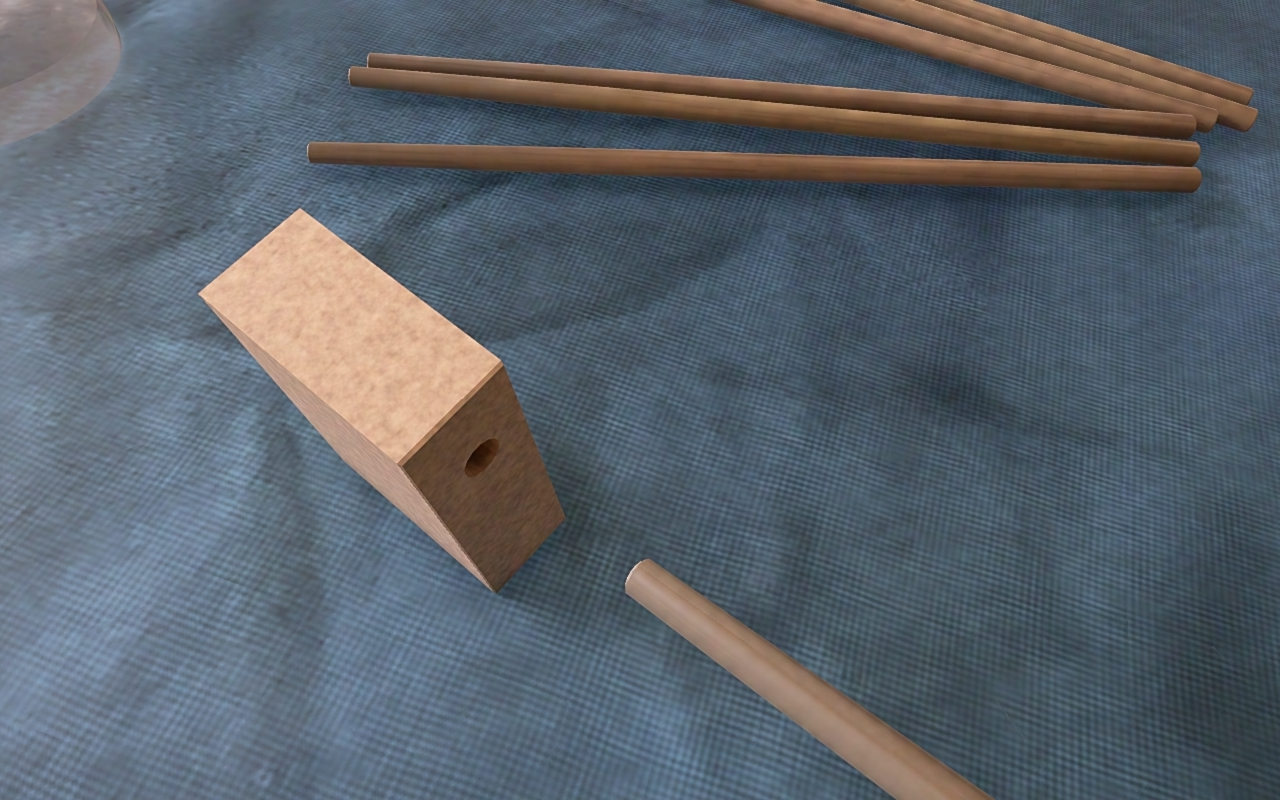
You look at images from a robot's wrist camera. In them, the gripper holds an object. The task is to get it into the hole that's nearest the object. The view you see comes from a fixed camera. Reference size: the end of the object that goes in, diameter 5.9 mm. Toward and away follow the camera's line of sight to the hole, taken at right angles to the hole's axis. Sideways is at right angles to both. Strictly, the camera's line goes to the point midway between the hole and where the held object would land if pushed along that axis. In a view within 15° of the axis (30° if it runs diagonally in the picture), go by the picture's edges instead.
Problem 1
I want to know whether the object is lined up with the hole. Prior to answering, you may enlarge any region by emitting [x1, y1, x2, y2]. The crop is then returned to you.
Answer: [330, 250, 880, 800]
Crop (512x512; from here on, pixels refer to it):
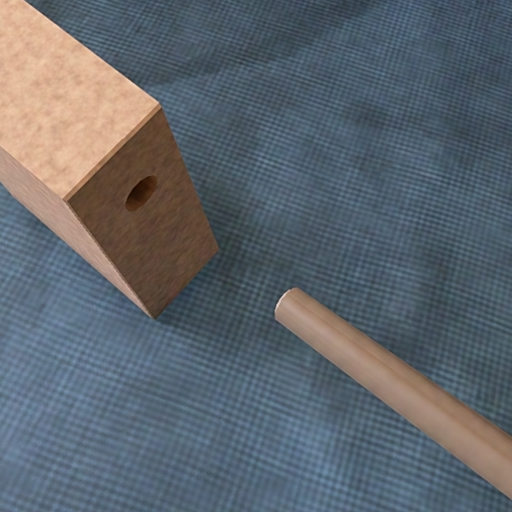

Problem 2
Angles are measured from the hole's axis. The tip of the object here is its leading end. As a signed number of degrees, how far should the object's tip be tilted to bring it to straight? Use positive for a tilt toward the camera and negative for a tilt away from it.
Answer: +5°

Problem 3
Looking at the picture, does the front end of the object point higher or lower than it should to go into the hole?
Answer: lower

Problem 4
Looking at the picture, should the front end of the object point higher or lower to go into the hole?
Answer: higher

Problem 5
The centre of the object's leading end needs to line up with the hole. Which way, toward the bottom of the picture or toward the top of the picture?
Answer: down

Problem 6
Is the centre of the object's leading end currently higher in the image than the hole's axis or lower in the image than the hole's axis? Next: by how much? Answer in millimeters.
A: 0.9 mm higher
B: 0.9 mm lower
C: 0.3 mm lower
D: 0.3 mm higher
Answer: A

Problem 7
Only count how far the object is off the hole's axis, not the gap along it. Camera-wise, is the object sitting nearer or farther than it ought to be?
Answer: nearer

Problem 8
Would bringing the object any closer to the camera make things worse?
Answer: Yes
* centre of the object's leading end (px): (284,301)
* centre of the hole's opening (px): (141,193)
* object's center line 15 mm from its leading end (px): (375,368)
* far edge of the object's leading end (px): (289,305)
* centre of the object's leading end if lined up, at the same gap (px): (288,313)
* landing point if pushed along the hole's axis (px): (130,176)
